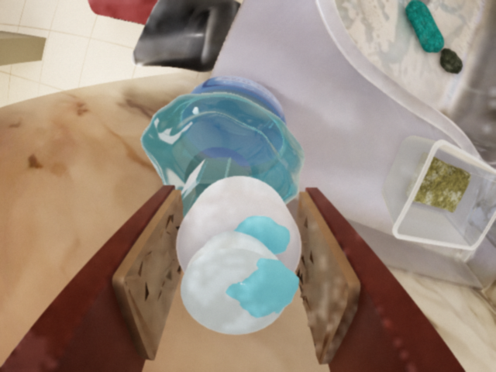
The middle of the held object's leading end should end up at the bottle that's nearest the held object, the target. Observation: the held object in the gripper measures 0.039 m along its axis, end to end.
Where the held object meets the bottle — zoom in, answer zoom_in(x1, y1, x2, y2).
zoom_in(80, 72, 380, 372)
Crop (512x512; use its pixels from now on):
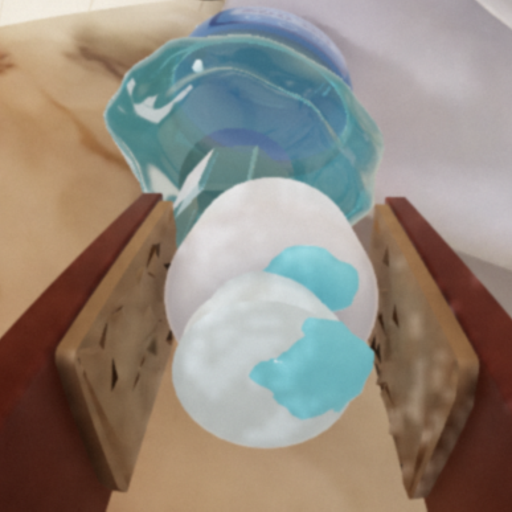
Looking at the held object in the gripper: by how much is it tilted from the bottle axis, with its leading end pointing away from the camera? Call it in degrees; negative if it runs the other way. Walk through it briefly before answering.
Leading end at (273, 260)
30 mm back along its center line: (269, 342)
If it were straight, that would be at (266, 391)
The difference has a component of 42.3 px closer to the camera
At about 5.12 px/mm, that's 42.3 / 5.12 = 8.3 mm
Its back end leans asin(8.3 / 30) = 16° that way, so its leading end points farther from the camera
Answer: 16
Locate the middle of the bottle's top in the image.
(228, 238)
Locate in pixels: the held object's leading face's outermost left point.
(190, 248)
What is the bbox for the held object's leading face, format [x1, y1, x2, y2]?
[190, 177, 356, 334]
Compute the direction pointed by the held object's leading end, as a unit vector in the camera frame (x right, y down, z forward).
[-0.02, -0.18, 0.98]
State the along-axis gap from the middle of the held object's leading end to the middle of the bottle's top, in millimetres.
7.0 mm
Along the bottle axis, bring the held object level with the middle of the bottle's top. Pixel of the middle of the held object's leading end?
(274, 240)
